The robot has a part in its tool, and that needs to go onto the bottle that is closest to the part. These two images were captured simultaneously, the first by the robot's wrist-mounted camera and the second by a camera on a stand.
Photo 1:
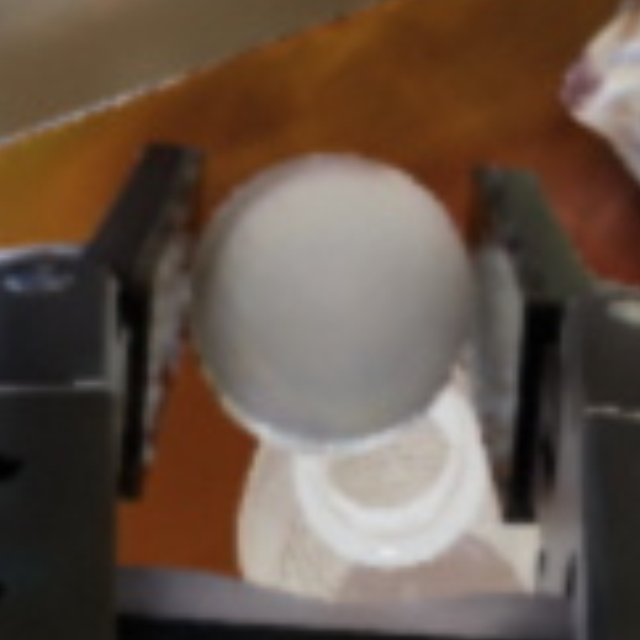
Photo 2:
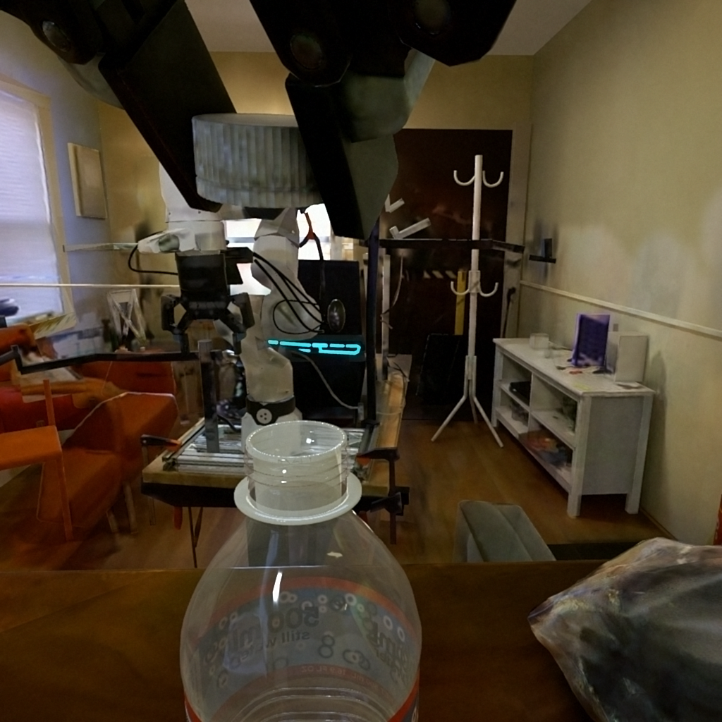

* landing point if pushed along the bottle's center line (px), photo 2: (279, 444)
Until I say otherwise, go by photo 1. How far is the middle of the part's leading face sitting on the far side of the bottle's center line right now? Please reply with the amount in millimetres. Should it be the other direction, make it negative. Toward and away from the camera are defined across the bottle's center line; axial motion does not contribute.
-4.6
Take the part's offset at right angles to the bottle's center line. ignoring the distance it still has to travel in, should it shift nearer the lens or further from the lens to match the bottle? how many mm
further from the lens, 4.6 mm
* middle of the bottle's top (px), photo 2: (296, 437)
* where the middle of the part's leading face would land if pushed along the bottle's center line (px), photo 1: (370, 469)
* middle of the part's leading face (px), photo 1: (329, 315)
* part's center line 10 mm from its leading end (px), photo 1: (330, 298)
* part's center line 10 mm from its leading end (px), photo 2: (268, 143)
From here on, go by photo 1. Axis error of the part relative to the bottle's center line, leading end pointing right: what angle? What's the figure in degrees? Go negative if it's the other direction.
-4.1
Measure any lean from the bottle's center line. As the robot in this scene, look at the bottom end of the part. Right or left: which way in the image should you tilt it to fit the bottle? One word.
right
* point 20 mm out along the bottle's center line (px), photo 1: (372, 388)
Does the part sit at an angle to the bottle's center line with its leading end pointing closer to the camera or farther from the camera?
farther
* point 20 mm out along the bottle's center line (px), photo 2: (294, 359)
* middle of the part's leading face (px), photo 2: (270, 192)
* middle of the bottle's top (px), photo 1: (383, 434)
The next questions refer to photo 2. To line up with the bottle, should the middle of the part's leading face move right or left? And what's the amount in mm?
right, 4.2 mm
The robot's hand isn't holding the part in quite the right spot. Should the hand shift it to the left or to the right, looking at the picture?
It should shift it to the right.
